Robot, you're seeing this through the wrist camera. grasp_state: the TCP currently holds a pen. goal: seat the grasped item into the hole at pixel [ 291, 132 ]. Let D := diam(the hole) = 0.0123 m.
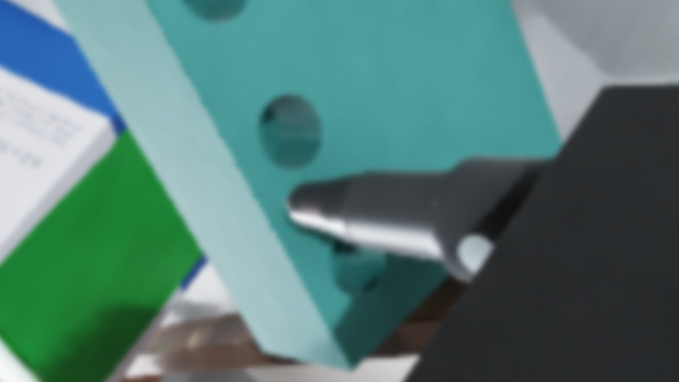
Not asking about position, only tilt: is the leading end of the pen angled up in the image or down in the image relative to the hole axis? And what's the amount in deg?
Up, 2°

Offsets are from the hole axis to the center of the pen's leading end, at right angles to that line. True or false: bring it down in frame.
False

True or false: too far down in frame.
True

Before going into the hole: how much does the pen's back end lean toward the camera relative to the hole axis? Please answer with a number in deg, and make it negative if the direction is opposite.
-4

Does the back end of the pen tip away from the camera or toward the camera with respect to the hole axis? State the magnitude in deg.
Away, 4°

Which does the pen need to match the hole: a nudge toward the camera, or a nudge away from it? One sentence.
It needs a nudge away from the camera.

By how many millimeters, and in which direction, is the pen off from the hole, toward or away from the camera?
8.0 mm toward the camera
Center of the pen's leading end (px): (289, 201)
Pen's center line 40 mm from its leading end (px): (501, 220)
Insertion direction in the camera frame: [-0.75, -0.02, 0.66]
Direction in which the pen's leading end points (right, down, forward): [-0.79, -0.06, 0.61]

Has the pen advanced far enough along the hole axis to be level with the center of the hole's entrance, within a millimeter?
No
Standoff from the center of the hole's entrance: 10.3 mm
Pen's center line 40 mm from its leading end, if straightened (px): (487, 209)
